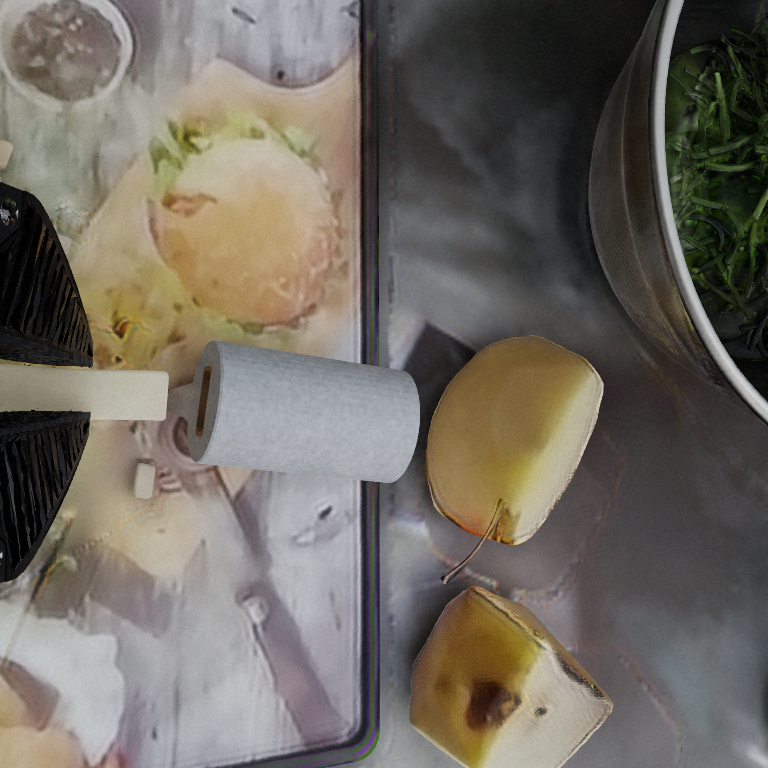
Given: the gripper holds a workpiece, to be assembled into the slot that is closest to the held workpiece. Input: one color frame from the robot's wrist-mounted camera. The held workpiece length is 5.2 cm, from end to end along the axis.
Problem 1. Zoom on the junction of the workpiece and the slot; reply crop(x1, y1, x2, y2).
crop(0, 240, 340, 580)
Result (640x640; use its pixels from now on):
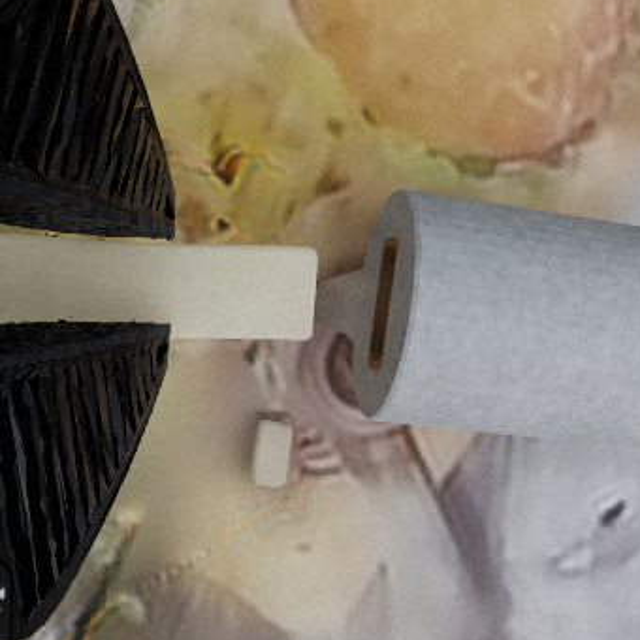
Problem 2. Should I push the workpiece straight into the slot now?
Not yet. Tilt the workpiece's back end 6° up in the image and 2° towards the camera, pivoting on its leading end. Move the workpiece 1.9 mm away from the camera. Then push it straight in.
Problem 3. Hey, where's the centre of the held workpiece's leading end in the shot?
(315, 293)
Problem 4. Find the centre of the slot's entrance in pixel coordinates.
(382, 303)
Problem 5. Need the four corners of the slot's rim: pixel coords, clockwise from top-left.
(383, 247), (397, 245), (381, 361), (368, 359)
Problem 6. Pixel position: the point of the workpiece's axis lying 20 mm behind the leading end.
(145, 287)
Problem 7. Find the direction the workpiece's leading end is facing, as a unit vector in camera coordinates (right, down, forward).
[0.92, 0.04, 0.38]
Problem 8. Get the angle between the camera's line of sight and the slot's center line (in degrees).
77
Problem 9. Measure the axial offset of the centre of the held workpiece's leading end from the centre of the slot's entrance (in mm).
9.0
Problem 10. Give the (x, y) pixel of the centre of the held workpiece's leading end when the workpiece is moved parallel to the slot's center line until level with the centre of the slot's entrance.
(386, 303)
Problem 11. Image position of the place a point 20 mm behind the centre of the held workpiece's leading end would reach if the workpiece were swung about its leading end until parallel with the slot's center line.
(147, 271)
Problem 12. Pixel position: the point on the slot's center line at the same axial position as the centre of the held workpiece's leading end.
(312, 293)
